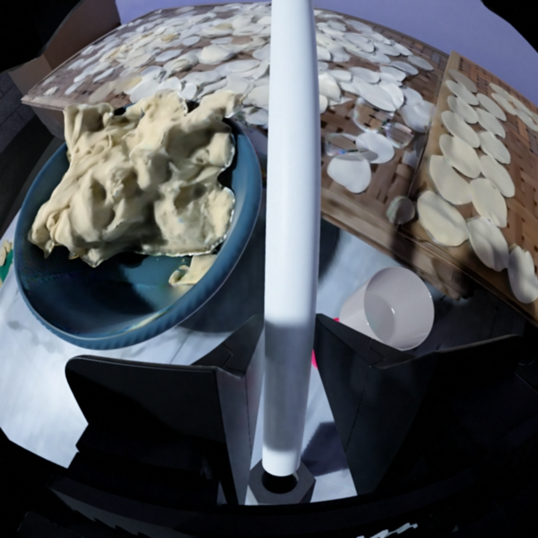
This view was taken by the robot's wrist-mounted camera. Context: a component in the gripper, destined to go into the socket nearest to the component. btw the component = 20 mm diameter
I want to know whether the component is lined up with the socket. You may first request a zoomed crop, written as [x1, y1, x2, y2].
[230, 348, 420, 538]
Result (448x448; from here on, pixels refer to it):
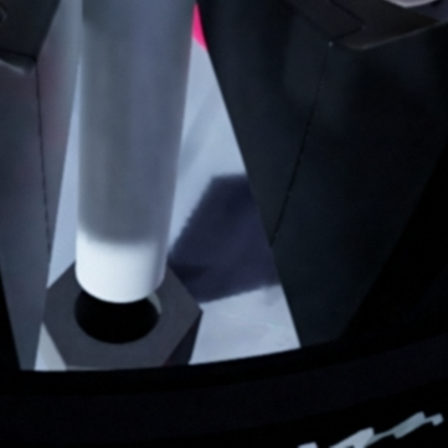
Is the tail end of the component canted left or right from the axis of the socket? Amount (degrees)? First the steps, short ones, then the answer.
Leading end at (120, 270)
50 mm back along its center line: (132, 105)
If it were straight, that would be at (125, 122)
The difference has a component of 6.0 px right
At about 5.44 px/mm, that's 6.0 / 5.44 = 1.1 mm
Its tail end leans asin(1.1 / 50) = 1° that way, so its leading end points left
Answer: Right, 1 degree
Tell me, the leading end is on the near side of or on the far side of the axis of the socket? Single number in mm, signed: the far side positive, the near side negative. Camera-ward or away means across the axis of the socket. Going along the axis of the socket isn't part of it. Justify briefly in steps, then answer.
Leading end at (120, 270), socket at (117, 309)
Gap along the axis ≈ 29.4 mm
Pushed straight in, it lands at (117, 327)
Its miss has a component of 17.9 px to the near side
Scale that way ≈ 2.97 px/mm
Offset = 17.9 / 2.97 = 6.0 mm
Answer: -6.0
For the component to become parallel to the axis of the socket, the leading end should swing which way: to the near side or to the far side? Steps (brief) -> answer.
Leading end at (120, 270)
50 mm back along its center line: (132, 105)
If it were straight, that would be at (125, 122)
The difference has a component of 17.2 px to the far side
At about 3.47 px/mm, that's 17.2 / 3.47 = 5.0 mm
Its tail end leans asin(5.0 / 50) = 6° that way, so its leading end points to the near side
Answer: Far side
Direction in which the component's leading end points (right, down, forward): [-0.02, 0.99, 0.15]
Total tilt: 6 degrees
